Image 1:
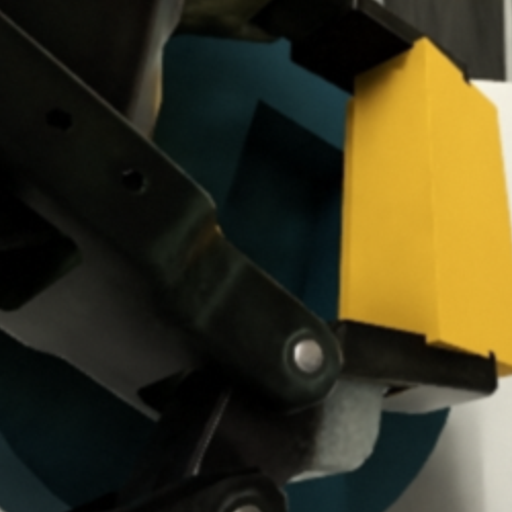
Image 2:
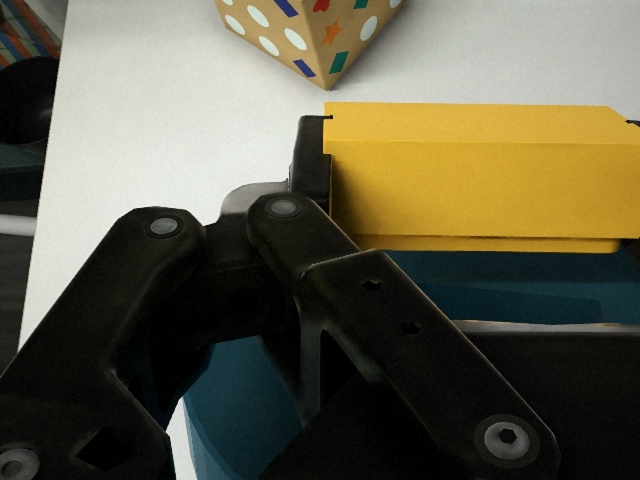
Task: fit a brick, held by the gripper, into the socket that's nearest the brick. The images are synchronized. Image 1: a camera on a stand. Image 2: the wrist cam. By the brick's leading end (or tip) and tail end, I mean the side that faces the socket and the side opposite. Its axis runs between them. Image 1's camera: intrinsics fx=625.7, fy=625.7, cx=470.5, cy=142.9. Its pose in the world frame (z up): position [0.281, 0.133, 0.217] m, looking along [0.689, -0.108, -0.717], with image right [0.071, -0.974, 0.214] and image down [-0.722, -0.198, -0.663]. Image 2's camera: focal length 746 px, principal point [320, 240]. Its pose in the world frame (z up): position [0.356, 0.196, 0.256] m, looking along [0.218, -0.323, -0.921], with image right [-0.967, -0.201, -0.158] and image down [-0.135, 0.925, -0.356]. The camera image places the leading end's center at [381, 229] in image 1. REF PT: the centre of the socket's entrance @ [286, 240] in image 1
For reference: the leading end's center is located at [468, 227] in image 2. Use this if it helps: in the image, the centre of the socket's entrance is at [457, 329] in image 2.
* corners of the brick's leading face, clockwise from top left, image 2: [334, 204], [583, 208], [624, 254], [335, 250]
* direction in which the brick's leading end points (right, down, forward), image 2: [-0.01, 0.92, 0.39]

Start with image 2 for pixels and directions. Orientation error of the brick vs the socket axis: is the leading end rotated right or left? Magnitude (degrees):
1 degree right
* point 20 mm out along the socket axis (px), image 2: [466, 255]
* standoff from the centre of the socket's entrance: 2.0 cm

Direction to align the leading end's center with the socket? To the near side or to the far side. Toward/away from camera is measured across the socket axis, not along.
near side

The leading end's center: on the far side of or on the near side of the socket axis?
far side

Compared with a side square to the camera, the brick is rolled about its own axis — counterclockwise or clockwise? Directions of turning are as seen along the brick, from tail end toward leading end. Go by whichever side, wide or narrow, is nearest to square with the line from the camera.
counterclockwise
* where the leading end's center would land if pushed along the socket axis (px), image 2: [459, 301]
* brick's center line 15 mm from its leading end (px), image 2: [474, 162]
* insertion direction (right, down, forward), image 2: [0.01, 0.84, 0.54]

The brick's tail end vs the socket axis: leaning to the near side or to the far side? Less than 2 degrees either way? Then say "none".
far side

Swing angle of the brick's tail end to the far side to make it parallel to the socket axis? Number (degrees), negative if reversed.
-10
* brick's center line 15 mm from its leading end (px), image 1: [438, 209]
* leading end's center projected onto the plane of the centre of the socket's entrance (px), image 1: [322, 259]
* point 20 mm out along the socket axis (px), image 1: [344, 208]

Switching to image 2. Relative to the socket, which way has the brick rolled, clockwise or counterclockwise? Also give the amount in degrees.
9 degrees counterclockwise
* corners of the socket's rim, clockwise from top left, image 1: [258, 98], [360, 162], [319, 407], [173, 361]
